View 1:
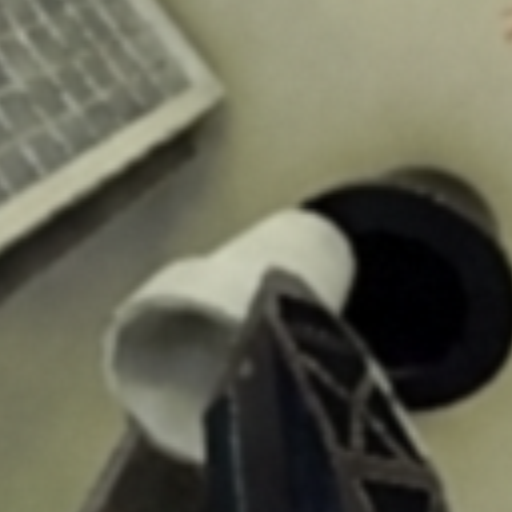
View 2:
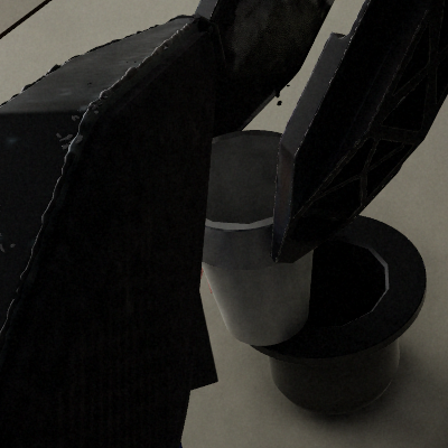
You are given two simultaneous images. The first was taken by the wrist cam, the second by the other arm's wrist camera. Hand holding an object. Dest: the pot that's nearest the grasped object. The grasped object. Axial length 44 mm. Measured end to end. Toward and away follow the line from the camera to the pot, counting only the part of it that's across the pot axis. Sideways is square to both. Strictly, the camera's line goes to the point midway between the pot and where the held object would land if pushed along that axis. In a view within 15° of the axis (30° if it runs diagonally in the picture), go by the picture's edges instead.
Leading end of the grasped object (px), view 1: (302, 258)
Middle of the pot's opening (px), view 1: (386, 306)
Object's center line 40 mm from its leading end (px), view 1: (208, 375)
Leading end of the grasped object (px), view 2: (266, 314)
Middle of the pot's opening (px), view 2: (325, 280)
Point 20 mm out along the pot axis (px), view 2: (318, 221)
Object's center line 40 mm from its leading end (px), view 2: (247, 191)
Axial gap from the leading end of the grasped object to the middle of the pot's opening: 1 mm
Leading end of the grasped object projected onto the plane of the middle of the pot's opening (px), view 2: (267, 317)
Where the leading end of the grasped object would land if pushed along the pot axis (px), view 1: (305, 256)

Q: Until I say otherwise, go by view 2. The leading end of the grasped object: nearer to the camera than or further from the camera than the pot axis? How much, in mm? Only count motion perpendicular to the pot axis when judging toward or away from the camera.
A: Nearer, 9 mm

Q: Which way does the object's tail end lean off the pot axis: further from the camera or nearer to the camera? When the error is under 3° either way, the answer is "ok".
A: ok

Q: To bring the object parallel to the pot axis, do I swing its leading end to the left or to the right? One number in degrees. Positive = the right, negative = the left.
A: 0
